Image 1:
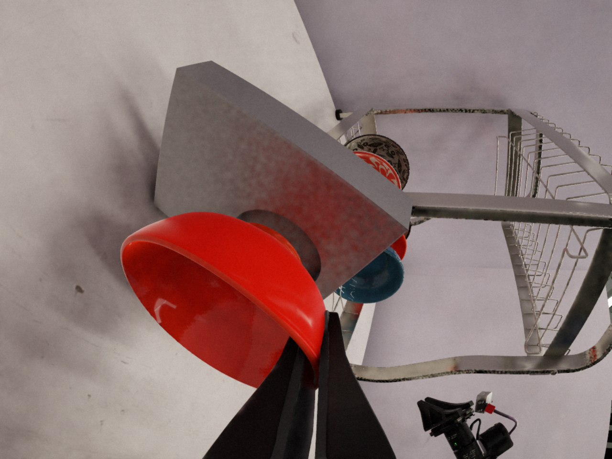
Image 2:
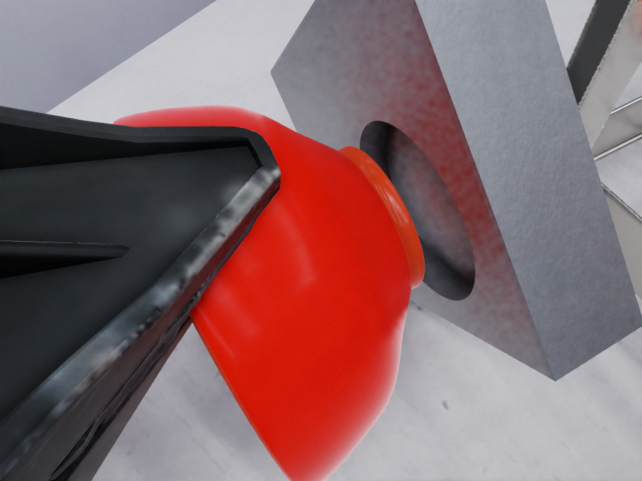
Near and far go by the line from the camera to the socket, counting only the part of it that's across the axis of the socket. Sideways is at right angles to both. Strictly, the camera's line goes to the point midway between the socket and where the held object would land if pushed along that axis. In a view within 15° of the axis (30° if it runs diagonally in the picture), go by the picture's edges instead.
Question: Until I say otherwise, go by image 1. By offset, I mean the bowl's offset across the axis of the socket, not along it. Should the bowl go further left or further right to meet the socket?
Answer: right
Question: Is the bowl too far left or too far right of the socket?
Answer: left
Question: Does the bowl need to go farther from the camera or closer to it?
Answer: Farther from the camera, by 3 mm.
